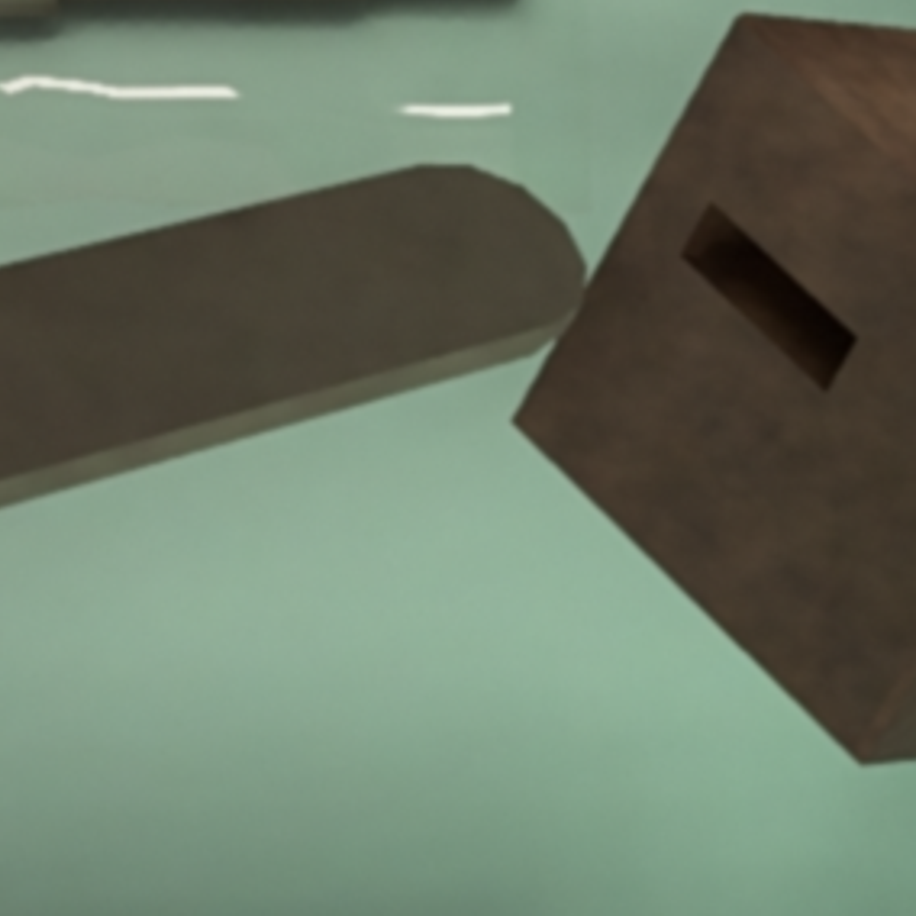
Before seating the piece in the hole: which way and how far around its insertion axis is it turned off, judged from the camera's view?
clockwise 11°

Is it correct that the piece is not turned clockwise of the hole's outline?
No

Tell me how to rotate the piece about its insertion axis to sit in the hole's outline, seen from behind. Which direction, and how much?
Counterclockwise, 11 degrees

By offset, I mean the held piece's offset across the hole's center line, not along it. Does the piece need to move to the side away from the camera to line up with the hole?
No

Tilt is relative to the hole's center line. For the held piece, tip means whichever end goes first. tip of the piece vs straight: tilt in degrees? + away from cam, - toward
-5°

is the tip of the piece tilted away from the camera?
no

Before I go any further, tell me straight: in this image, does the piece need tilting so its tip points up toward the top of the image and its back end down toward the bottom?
No

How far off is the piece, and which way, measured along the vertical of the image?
2.3 mm toward the top

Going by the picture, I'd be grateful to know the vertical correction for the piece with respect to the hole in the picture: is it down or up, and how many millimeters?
Down, 2.3 mm

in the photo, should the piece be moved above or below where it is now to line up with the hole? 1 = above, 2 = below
2
